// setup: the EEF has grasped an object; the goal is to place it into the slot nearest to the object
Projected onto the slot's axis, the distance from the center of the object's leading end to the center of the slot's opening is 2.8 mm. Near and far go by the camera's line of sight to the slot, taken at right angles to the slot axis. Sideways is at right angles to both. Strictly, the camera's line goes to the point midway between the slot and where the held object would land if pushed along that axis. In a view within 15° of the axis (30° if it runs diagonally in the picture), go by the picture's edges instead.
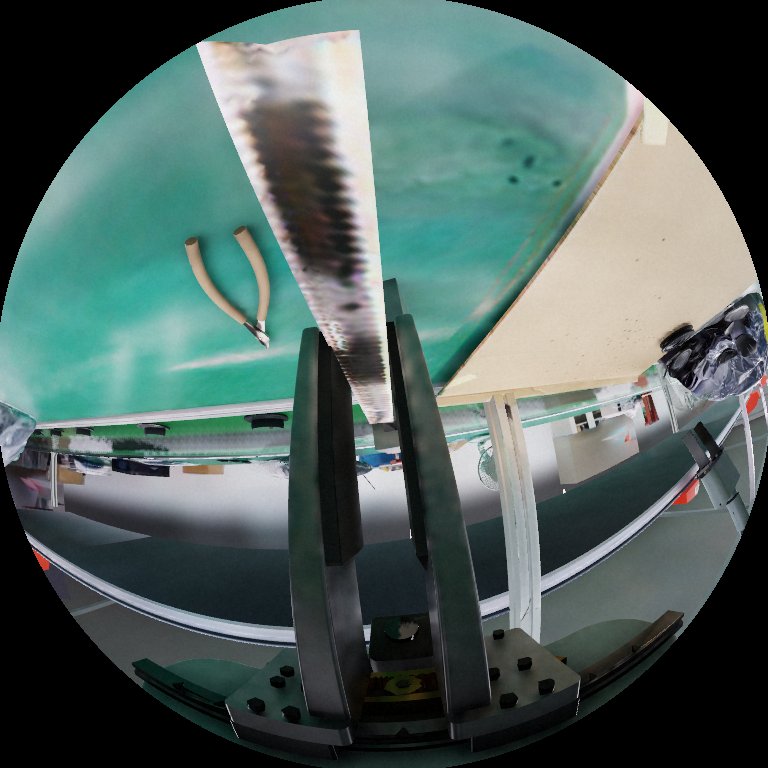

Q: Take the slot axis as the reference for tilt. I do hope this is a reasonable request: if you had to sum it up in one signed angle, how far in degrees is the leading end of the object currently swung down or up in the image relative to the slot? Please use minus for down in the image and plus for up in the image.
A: -10°
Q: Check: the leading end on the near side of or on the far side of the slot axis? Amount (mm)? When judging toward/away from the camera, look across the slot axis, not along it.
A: Far side, 7.6 mm
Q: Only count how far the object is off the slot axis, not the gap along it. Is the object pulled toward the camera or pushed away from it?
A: pushed
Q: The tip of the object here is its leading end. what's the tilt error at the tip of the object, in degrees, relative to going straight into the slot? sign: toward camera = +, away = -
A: -8°
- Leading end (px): (381, 418)
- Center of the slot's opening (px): (396, 425)
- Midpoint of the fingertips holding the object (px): (364, 355)
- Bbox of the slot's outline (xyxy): [382, 417, 409, 432]
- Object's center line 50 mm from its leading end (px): (372, 382)
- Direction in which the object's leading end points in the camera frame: [0.05, 0.36, 0.93]
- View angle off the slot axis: 15 degrees
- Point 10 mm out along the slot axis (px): (391, 422)
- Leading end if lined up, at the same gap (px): (394, 424)
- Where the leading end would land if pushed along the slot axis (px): (382, 419)
